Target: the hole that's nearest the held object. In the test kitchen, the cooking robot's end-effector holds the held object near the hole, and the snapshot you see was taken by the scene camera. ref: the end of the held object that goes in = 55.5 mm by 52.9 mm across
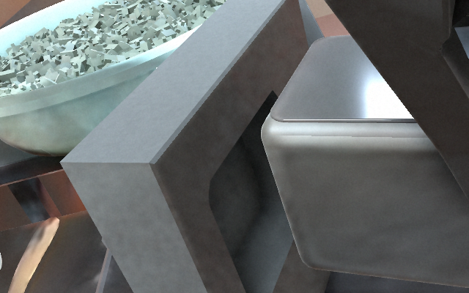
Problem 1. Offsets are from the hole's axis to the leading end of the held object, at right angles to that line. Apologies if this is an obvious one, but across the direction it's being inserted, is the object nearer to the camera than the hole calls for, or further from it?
nearer
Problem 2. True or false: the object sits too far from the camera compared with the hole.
False
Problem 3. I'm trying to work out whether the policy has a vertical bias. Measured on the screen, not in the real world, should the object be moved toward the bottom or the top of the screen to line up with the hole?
Bottom
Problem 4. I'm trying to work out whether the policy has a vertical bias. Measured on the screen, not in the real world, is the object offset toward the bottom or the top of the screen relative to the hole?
Top
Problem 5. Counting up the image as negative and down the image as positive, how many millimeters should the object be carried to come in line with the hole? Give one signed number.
+15.6 mm
